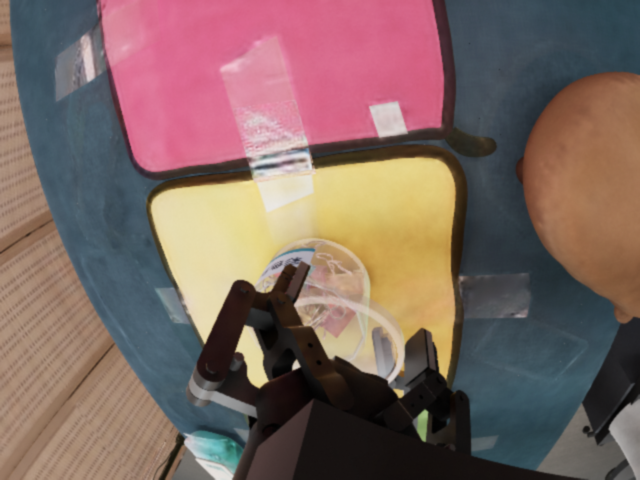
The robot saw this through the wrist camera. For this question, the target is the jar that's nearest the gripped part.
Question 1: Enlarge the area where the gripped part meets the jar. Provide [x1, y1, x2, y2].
[230, 170, 540, 480]
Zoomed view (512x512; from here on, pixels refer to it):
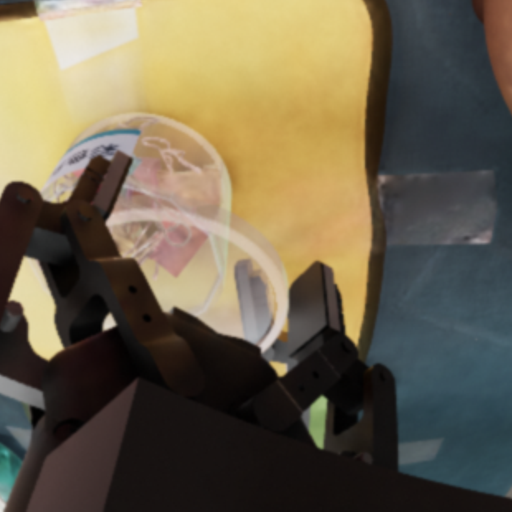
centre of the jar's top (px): (120, 266)
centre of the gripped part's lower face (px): (169, 290)
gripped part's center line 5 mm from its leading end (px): (167, 298)
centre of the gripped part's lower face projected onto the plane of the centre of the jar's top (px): (173, 270)
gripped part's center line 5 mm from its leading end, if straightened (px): (167, 298)
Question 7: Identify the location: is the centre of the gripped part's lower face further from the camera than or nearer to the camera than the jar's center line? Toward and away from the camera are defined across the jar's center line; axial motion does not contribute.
nearer
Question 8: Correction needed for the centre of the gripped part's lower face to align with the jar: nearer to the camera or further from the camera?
further
